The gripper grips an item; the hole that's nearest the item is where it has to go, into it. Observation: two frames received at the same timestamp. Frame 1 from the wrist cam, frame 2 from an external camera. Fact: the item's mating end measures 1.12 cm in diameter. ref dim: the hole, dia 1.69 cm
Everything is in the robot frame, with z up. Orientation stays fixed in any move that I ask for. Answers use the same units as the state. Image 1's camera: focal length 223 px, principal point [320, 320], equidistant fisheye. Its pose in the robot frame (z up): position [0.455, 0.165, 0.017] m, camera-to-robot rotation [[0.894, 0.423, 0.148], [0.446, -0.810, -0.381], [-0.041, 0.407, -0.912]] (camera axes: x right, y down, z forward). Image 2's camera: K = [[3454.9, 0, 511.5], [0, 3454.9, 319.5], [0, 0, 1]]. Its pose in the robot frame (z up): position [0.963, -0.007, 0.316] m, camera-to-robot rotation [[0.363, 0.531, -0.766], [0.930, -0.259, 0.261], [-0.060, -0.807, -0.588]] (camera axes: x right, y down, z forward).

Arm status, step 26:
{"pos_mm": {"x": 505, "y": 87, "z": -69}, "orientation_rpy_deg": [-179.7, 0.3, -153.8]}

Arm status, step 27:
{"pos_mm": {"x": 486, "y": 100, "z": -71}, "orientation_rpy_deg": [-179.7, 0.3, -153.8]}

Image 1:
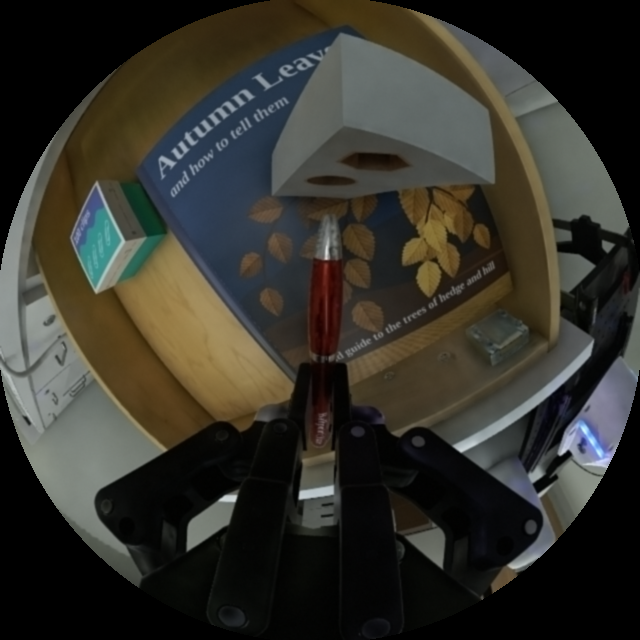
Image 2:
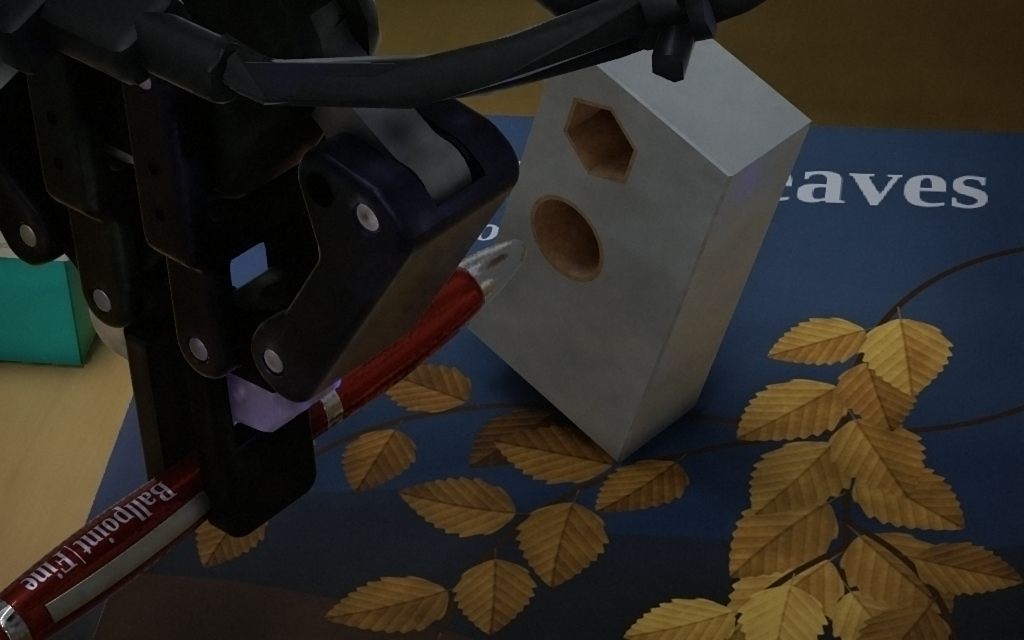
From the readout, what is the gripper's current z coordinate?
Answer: -71 mm
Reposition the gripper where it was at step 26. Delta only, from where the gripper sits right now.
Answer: {"x": 19, "y": -13, "z": 2}
